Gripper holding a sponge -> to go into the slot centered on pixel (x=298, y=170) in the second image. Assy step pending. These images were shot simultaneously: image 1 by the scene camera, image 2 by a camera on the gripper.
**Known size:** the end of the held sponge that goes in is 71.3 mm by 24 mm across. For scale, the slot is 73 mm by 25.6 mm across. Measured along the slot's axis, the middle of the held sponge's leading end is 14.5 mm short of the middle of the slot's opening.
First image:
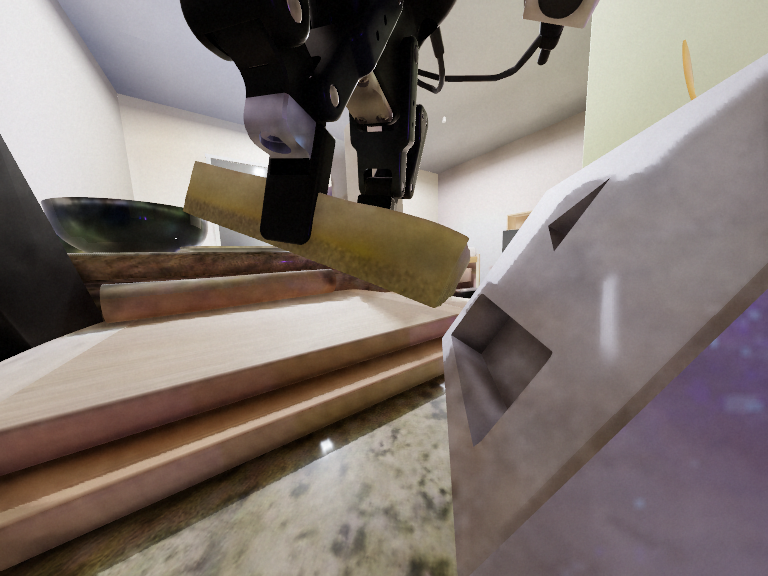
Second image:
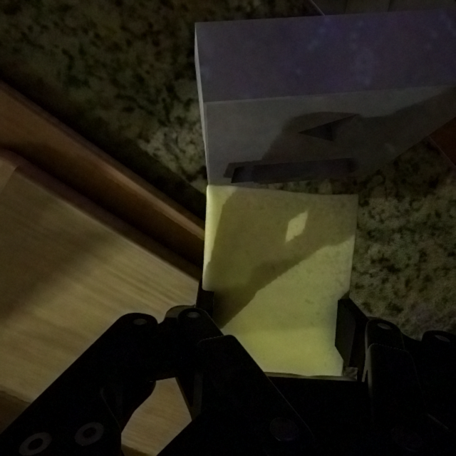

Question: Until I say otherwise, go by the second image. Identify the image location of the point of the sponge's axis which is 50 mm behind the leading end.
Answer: (272,291)
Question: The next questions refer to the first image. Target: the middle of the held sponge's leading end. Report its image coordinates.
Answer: (461,276)
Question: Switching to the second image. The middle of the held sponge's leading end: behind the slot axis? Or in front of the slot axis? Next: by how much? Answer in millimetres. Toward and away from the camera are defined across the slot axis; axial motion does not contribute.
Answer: In front, 18 mm
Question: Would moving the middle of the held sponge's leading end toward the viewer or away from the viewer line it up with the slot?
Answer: Away
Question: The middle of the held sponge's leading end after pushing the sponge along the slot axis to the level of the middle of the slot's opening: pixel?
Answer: (275,162)
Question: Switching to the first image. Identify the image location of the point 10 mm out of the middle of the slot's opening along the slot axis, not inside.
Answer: (453,322)
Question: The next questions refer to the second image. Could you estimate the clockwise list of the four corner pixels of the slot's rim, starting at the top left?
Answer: (233,167), (374,155), (352,172), (231,183)
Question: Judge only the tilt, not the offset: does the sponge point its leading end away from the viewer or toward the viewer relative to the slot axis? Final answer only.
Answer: Toward
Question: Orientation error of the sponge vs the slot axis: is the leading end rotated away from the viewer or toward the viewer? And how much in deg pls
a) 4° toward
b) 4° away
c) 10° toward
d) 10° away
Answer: c
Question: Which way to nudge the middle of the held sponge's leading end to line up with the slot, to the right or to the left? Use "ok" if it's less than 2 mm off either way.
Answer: Right
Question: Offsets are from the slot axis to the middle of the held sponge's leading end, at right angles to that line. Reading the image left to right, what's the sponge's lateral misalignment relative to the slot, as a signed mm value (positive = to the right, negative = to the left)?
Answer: -11 mm
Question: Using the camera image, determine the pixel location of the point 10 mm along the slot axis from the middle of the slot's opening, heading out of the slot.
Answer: (301,187)
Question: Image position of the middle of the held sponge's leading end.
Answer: (279,190)
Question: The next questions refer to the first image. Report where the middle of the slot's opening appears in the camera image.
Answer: (478,338)
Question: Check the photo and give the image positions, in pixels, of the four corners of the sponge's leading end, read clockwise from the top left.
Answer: (472,229), (471,257), (456,297), (440,314)
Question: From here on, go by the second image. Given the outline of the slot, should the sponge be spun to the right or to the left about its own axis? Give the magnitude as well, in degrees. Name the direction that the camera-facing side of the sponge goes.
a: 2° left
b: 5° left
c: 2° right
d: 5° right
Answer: c
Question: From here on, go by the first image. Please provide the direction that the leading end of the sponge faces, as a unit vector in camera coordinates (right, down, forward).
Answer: [0.88, 0.34, -0.32]
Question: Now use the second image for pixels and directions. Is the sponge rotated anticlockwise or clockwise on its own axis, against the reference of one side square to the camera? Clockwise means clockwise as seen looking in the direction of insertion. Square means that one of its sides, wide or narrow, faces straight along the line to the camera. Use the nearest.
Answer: Clockwise
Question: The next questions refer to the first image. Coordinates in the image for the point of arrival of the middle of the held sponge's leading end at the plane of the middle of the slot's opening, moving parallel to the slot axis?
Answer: (493,295)
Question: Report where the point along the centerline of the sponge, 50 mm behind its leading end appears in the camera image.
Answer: (355,241)
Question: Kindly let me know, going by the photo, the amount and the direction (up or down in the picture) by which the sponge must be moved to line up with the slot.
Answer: Down, 16 mm
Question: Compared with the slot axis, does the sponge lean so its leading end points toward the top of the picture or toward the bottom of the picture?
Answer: Up
